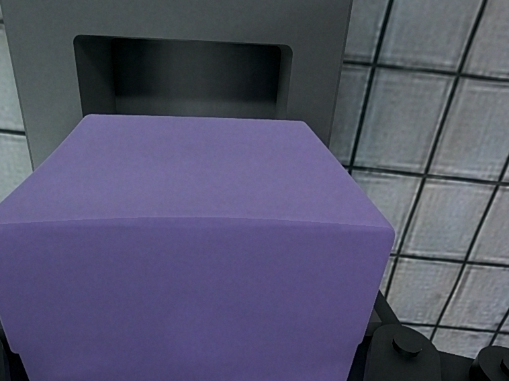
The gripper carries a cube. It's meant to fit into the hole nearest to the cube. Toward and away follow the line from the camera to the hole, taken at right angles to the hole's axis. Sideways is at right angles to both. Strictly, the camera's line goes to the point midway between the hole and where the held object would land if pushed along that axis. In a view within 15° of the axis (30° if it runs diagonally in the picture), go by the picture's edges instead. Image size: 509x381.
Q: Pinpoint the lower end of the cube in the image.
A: (198,210)
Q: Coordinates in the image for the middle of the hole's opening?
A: (184,146)
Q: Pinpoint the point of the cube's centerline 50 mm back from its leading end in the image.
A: (196,309)
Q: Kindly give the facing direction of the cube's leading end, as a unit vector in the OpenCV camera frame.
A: [-0.08, -0.53, 0.85]
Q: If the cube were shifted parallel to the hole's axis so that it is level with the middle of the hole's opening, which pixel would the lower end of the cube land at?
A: (200,200)
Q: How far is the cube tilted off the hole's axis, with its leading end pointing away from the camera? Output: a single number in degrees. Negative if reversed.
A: -4
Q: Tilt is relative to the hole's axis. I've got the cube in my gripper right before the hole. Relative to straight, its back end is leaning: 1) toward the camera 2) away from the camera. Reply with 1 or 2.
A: 2
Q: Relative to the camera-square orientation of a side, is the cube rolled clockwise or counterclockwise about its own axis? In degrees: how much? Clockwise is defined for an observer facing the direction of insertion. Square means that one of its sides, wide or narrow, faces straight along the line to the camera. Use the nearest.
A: counterclockwise, 1°
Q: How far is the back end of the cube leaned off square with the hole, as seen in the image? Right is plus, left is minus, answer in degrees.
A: 7°
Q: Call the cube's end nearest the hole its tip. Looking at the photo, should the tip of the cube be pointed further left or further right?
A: It should be pointed further right.
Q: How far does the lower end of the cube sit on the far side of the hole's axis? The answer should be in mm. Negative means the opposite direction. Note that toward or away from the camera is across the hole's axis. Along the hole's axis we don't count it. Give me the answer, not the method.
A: 17.5
